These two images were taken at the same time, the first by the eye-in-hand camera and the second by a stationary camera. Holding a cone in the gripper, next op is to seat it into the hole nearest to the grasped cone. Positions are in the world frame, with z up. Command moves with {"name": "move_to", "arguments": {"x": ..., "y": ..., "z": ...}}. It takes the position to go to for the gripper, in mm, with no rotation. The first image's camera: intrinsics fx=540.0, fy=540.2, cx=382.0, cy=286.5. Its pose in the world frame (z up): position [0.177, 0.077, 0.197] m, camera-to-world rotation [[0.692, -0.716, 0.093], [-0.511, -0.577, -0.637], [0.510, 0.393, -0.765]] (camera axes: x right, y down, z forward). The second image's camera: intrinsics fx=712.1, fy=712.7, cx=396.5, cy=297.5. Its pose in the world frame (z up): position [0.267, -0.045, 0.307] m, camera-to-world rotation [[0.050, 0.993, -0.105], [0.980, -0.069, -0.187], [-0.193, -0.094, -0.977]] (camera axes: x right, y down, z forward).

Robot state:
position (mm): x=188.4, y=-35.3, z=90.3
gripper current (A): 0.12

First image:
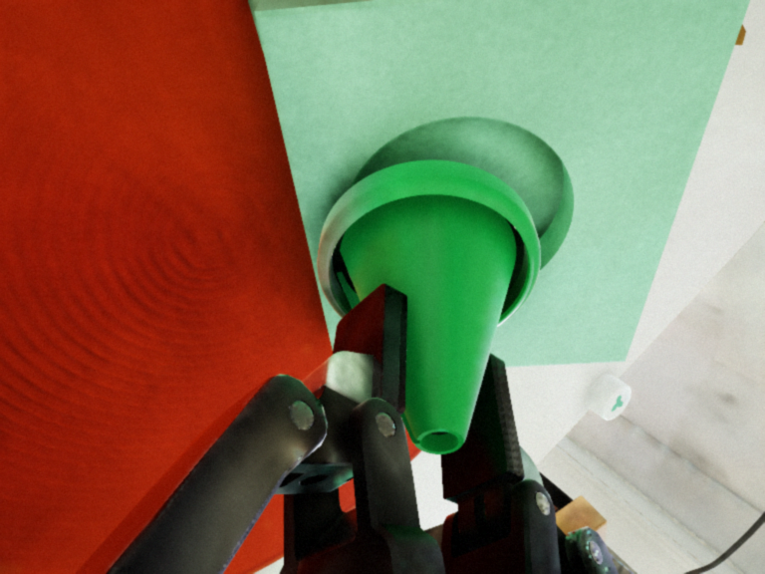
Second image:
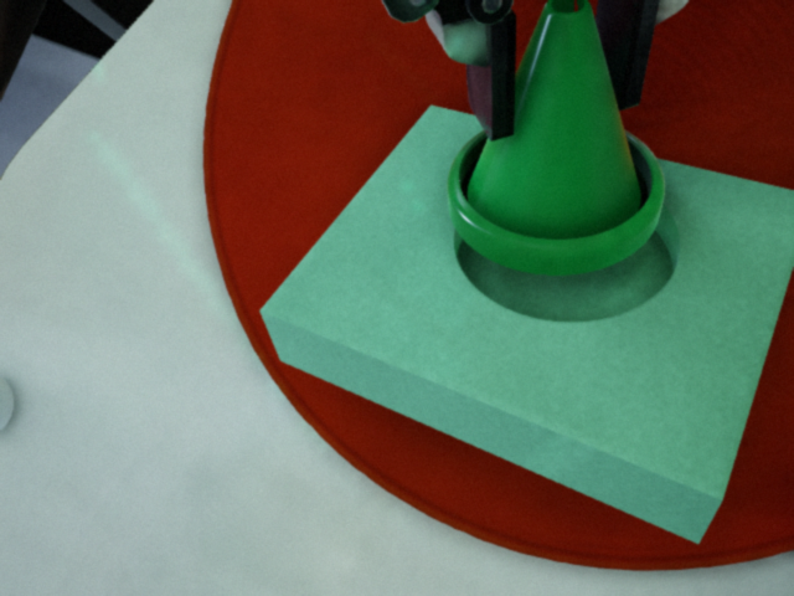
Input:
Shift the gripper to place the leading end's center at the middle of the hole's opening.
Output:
{"name": "move_to", "arguments": {"x": 201.7, "y": -32.4, "z": 93.9}}
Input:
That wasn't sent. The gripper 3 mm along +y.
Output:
{"name": "move_to", "arguments": {"x": 188.4, "y": -32.3, "z": 90.3}}
